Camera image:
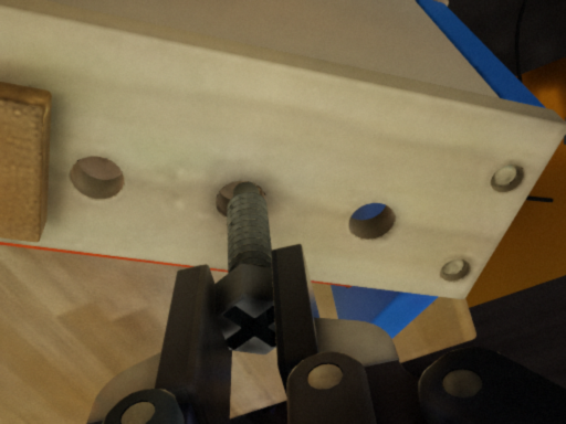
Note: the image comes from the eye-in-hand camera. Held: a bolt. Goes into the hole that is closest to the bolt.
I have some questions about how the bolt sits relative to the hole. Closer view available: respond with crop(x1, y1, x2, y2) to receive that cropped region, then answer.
crop(120, 130, 320, 330)
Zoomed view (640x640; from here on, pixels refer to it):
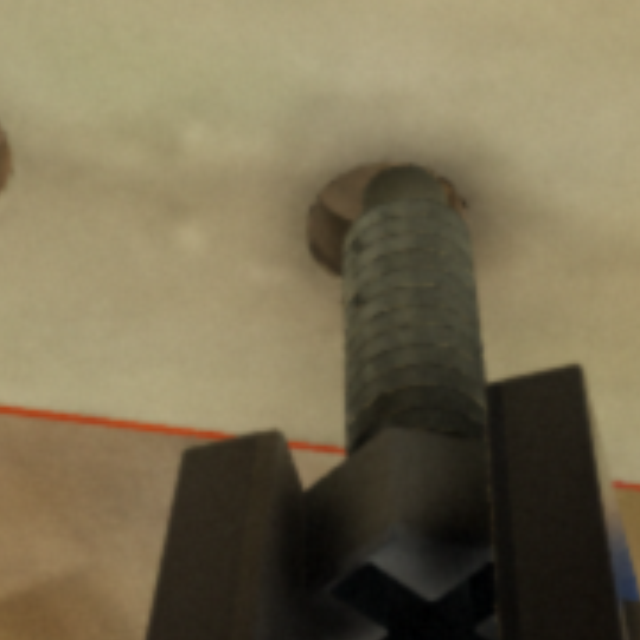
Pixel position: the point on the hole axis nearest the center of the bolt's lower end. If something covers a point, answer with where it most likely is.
(388, 231)
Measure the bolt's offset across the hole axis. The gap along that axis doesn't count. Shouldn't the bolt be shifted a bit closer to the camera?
No
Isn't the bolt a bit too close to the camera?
Yes
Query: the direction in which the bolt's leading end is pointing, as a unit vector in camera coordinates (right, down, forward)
[-0.09, -0.59, 0.80]
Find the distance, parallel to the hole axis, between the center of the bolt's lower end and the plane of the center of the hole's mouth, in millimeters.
0 mm
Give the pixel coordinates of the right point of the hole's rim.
(467, 223)
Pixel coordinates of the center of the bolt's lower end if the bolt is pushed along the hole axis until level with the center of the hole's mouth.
(403, 194)
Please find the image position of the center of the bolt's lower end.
(403, 196)
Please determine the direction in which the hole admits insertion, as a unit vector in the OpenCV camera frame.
[-0.10, -0.60, 0.79]
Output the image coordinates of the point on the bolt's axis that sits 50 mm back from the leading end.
(430, 617)
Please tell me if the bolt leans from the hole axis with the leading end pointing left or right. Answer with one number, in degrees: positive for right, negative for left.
1
